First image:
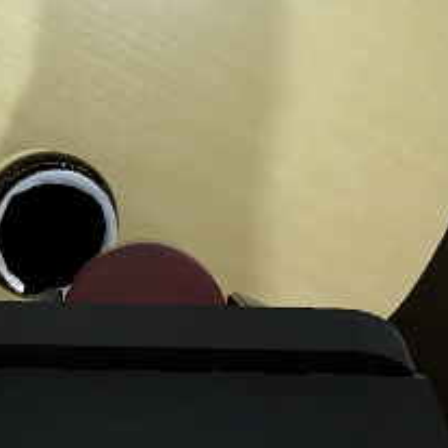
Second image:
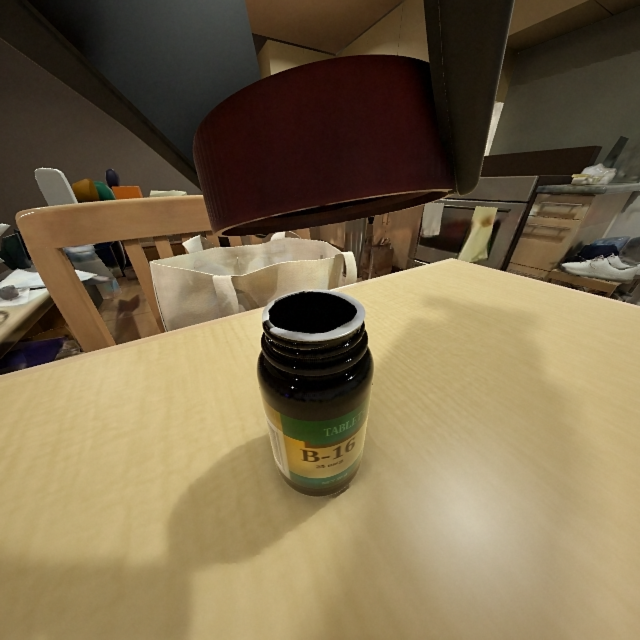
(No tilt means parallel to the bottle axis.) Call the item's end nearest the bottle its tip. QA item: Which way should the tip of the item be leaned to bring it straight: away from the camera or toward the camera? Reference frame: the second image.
The tip should be leaned 11.7° away from the camera.

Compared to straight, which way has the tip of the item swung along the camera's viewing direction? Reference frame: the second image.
Toward the camera

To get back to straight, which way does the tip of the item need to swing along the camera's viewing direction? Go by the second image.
Away from the camera

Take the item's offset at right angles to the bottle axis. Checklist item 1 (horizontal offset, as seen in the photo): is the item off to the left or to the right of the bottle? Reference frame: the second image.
Right

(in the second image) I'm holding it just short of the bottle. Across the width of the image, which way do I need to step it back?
To the left.

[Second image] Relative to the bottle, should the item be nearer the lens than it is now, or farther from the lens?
Farther

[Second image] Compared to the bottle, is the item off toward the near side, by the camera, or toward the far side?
Toward the near side, 25.4 mm.

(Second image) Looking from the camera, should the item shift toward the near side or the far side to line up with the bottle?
Far side

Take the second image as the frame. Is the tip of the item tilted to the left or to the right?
The tip is tilted to the right.

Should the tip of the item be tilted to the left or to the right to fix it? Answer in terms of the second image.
The tip should be tilted to the left.
